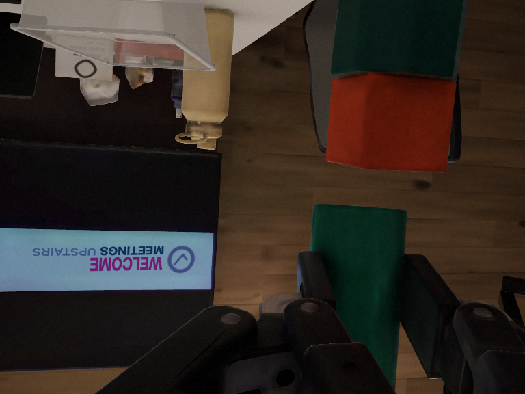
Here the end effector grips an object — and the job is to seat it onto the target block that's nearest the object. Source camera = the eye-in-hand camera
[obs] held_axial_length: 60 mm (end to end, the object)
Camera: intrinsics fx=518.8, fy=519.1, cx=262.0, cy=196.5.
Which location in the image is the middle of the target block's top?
(382, 167)
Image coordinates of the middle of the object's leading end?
(359, 205)
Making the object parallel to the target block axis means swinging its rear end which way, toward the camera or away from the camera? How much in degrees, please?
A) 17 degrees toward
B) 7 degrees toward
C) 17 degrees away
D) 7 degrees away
D
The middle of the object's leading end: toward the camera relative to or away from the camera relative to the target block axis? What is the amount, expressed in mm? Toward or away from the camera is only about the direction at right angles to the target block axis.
Unclear from this view: somewhere between 13.0 mm toward and 14.0 mm away. A closer look or another angle would help.
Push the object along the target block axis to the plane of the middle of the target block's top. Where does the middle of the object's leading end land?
(363, 166)
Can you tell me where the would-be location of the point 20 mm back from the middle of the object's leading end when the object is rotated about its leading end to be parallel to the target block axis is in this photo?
(354, 264)
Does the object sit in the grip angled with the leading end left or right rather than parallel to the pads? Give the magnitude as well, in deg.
right, 2 degrees
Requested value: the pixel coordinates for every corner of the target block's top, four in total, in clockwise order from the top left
(324, 162), (400, 166), (447, 173), (360, 169)
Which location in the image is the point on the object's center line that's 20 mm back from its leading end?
(355, 265)
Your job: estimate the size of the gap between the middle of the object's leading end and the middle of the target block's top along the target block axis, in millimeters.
13.1 mm
